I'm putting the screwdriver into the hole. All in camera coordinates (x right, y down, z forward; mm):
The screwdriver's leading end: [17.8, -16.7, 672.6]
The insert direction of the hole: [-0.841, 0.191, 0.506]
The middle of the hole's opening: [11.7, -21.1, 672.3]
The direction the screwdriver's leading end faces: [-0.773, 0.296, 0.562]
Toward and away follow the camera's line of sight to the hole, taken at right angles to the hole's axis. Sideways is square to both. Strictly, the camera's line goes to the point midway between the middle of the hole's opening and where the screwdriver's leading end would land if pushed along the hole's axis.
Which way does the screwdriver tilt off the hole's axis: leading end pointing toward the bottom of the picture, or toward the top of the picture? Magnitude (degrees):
7° down
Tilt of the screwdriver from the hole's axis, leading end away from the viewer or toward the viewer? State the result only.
away
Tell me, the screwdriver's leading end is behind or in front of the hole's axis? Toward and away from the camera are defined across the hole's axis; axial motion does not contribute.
behind
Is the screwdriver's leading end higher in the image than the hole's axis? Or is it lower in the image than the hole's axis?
lower
